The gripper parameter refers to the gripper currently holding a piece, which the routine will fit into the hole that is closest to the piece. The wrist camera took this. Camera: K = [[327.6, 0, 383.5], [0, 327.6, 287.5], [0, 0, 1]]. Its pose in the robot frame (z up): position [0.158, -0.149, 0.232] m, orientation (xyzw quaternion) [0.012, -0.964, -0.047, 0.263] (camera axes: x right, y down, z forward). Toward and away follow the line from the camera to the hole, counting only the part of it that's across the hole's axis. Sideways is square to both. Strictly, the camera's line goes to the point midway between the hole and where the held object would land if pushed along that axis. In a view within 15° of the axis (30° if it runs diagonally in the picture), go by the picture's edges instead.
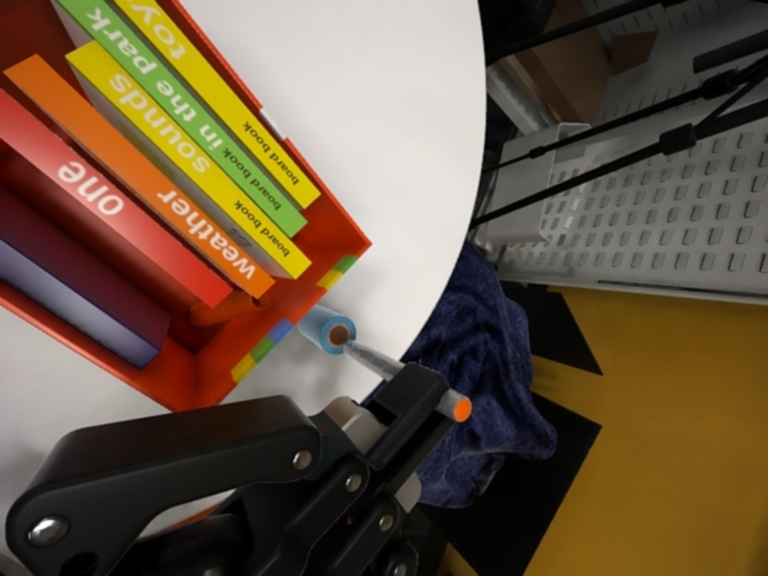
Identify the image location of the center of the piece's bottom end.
(343,343)
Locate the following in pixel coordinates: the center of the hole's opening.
(338,335)
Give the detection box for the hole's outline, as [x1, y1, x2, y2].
[329, 325, 348, 345]
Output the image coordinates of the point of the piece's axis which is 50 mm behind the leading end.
(386,367)
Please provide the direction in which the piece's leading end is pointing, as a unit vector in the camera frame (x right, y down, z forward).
[-0.51, -0.08, 0.86]
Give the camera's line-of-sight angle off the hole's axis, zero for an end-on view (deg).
26 degrees
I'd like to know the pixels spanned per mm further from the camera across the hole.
1.5
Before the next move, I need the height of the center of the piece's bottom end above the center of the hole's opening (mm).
5.6 mm
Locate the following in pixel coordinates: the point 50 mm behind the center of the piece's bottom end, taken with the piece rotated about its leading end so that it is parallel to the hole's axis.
(385,369)
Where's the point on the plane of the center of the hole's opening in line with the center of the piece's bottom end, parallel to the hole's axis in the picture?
(339,341)
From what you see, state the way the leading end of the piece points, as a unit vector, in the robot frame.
[0.00, 0.02, -1.00]
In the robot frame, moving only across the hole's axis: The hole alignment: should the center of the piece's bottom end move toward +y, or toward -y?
-y
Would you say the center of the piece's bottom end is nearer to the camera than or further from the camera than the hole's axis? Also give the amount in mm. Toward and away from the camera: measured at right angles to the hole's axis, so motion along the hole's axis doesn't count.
further, 2.5 mm
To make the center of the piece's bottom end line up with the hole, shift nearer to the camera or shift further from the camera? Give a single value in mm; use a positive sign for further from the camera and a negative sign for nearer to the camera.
-2.5
